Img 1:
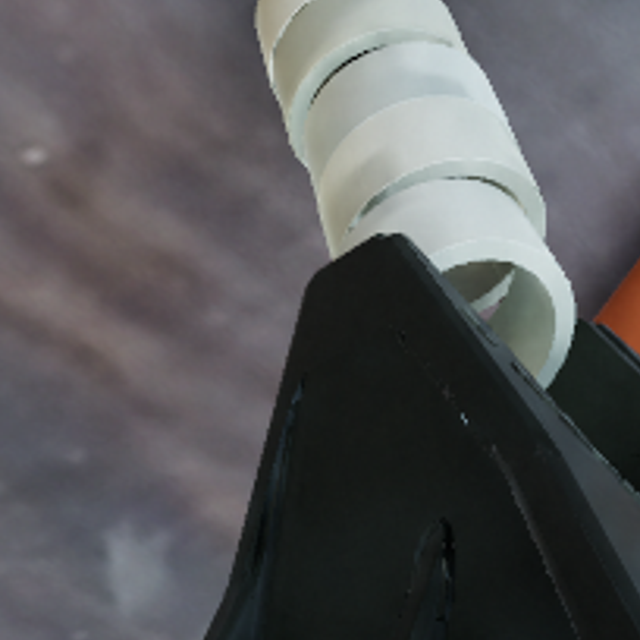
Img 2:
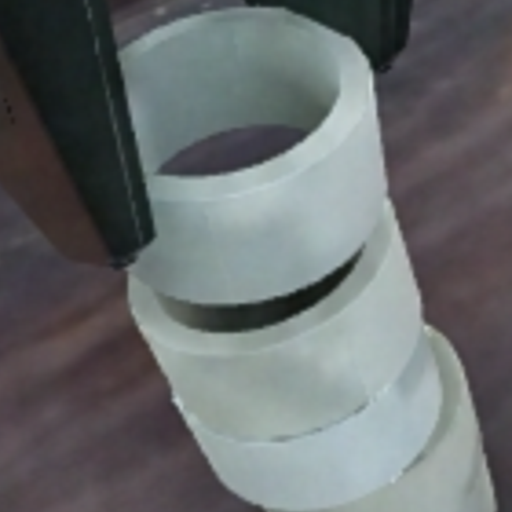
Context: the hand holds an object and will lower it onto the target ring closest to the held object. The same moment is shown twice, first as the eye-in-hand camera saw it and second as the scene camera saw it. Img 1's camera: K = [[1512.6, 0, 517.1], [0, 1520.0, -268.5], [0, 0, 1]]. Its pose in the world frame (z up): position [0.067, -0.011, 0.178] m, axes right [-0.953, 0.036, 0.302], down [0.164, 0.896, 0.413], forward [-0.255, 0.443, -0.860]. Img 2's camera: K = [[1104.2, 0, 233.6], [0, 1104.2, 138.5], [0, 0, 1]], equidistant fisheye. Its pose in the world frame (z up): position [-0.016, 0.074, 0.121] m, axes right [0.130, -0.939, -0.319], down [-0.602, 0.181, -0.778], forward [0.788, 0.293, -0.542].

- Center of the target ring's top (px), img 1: (444, 247)
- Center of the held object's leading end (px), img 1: (431, 276)
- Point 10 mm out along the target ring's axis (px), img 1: (472, 324)
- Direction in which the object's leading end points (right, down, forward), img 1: [-0.36, -0.27, 0.89]
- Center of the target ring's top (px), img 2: (257, 247)
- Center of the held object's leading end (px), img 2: (245, 199)
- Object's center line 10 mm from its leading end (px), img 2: (219, 96)
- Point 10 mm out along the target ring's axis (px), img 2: (213, 144)
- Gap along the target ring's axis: 3.0 mm
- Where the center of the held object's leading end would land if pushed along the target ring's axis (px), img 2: (258, 229)
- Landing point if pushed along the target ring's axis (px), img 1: (423, 254)
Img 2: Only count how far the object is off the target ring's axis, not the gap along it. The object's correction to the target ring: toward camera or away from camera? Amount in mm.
Toward camera, 2.1 mm.
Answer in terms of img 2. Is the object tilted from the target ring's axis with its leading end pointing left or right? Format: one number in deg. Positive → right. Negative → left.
-6
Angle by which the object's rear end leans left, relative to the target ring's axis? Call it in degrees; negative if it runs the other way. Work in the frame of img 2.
-6
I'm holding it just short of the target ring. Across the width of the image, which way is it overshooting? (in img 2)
To the right.
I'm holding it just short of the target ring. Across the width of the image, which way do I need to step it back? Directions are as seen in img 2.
To the left.
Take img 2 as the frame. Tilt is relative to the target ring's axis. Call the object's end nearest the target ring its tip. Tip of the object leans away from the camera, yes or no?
Yes
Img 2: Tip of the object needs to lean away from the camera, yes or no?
No
